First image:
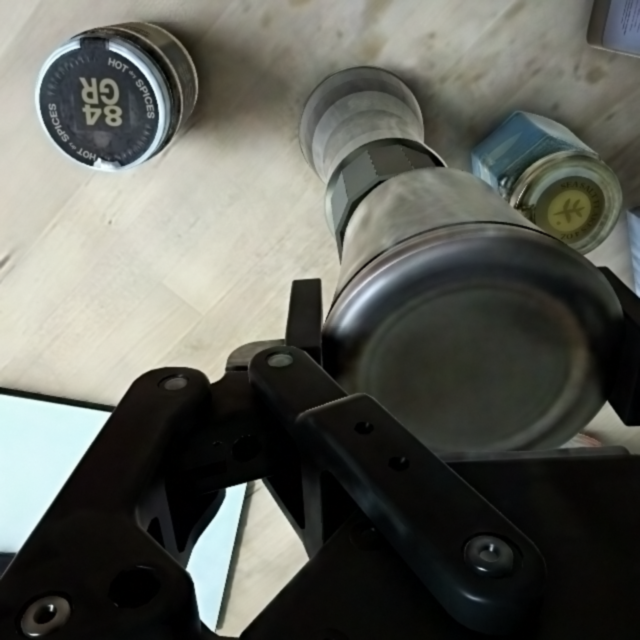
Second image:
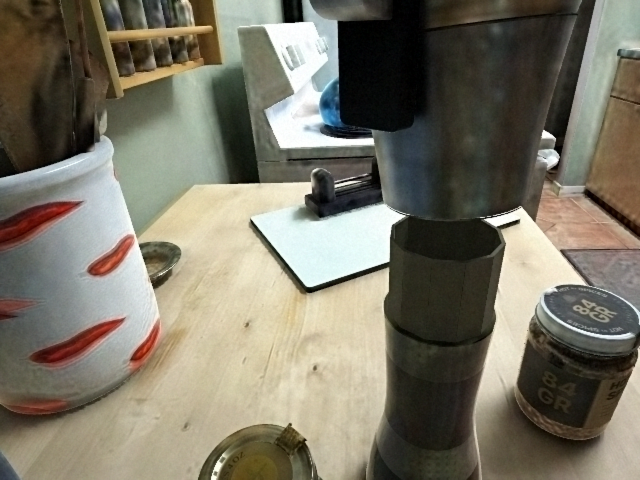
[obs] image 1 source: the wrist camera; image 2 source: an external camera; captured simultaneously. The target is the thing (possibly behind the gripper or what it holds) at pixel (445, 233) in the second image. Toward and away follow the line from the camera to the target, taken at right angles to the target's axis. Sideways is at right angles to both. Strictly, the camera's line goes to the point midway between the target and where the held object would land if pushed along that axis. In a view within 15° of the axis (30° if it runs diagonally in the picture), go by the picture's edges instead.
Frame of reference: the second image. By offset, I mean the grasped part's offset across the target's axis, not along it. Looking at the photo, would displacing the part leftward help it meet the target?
Yes
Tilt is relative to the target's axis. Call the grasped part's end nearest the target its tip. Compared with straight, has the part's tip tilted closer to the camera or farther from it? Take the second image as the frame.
Closer to the camera.
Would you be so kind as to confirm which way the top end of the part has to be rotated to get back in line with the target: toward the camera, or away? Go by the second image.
Toward
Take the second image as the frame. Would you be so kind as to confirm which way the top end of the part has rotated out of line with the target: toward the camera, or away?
Away
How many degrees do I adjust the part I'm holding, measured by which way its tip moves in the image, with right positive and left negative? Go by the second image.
-4°
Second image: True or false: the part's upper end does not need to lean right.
false
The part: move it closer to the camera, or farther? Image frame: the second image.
Farther
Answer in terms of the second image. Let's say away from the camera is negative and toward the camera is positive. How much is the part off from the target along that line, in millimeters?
+5.6 mm
